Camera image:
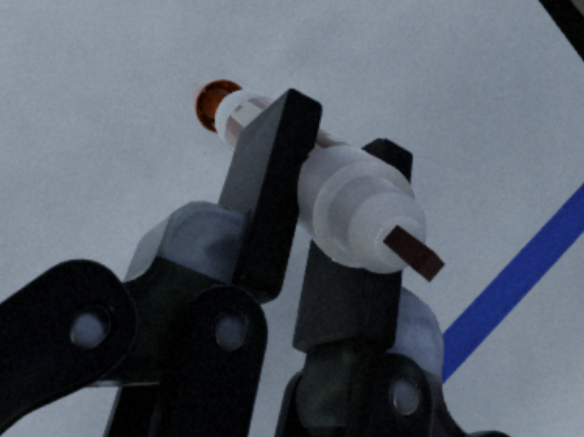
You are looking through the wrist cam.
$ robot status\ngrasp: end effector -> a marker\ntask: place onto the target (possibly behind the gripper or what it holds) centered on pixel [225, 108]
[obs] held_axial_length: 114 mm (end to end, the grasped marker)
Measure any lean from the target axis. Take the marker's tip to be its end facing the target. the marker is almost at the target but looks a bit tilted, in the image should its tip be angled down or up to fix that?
its tip should be angled down.
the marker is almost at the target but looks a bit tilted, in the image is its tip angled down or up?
its tip is angled up.
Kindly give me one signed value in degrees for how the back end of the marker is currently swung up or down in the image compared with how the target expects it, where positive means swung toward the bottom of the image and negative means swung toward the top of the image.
+2°
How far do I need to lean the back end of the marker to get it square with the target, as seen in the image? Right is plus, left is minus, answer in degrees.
2°
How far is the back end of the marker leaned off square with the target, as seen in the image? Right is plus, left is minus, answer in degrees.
-2°
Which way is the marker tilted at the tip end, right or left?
Right
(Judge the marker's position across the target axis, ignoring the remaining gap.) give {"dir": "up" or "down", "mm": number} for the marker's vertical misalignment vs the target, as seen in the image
{"dir": "down", "mm": 1.3}
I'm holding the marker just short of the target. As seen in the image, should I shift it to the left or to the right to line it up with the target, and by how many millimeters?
To the left, 2.0 mm
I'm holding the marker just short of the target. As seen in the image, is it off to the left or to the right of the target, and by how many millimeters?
To the right, 2.0 mm
